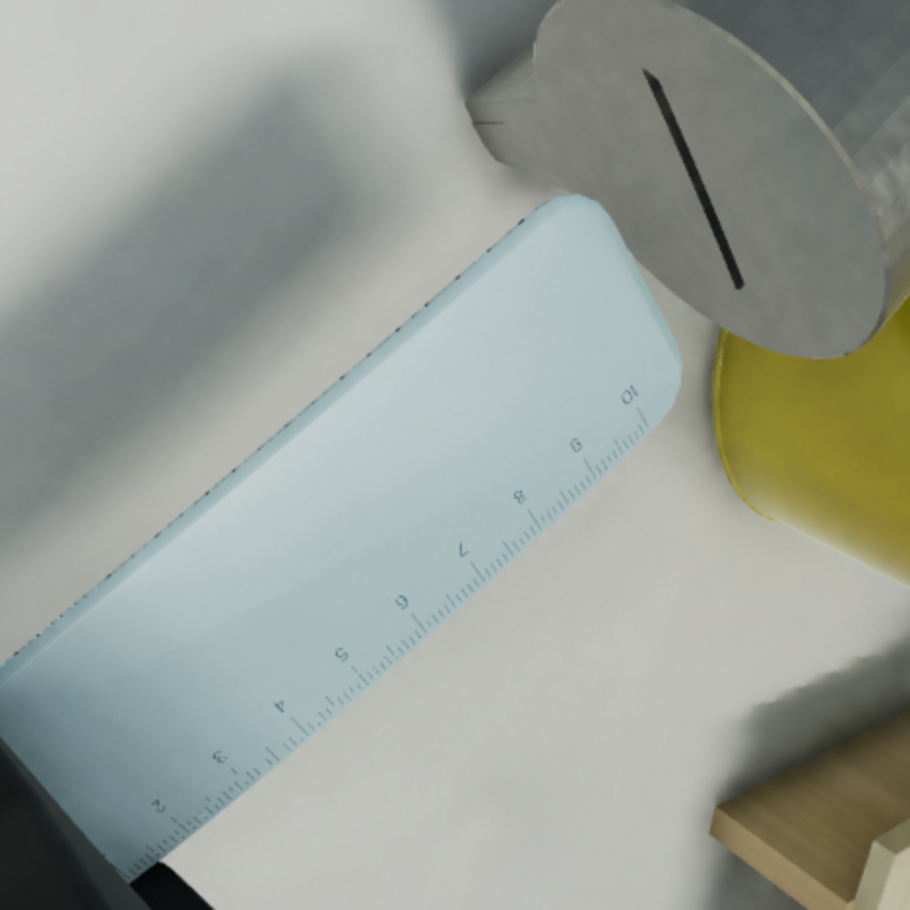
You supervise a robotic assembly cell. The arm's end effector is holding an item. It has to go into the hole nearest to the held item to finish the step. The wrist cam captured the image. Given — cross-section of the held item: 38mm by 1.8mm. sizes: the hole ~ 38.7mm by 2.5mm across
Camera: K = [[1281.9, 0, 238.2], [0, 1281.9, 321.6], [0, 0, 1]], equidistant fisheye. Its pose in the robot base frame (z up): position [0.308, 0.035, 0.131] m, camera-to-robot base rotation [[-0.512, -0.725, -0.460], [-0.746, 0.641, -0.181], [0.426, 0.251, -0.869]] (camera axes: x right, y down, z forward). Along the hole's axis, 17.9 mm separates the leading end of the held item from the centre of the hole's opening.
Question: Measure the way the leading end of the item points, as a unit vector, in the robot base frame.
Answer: [0.02, -1.00, 0.07]

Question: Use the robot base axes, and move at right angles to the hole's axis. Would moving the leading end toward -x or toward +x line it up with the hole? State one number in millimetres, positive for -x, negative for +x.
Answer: -1.0

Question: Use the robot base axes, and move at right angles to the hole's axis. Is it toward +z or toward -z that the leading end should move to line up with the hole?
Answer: -z

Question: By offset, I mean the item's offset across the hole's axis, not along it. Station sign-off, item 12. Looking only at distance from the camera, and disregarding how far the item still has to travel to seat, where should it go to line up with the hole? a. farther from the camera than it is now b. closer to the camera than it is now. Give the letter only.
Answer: a

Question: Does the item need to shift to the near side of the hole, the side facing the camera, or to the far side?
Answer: far

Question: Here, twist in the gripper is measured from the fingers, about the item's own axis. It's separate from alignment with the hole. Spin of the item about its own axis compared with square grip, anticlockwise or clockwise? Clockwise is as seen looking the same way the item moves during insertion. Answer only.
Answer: Anticlockwise

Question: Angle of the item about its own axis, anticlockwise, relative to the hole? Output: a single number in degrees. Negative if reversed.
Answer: 2

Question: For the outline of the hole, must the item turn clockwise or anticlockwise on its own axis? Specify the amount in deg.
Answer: 2° clockwise

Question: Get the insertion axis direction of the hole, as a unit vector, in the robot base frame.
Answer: [0.00, -1.00, 0.00]

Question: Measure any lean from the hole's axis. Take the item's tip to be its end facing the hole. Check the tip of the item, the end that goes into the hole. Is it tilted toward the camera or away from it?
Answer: Toward the camera

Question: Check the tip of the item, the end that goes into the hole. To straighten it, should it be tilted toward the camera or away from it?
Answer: Away from it

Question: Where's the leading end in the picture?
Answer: (647, 283)

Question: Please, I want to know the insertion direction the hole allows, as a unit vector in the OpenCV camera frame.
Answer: [0.75, -0.64, 0.18]

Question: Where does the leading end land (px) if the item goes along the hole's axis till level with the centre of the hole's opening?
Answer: (731, 199)
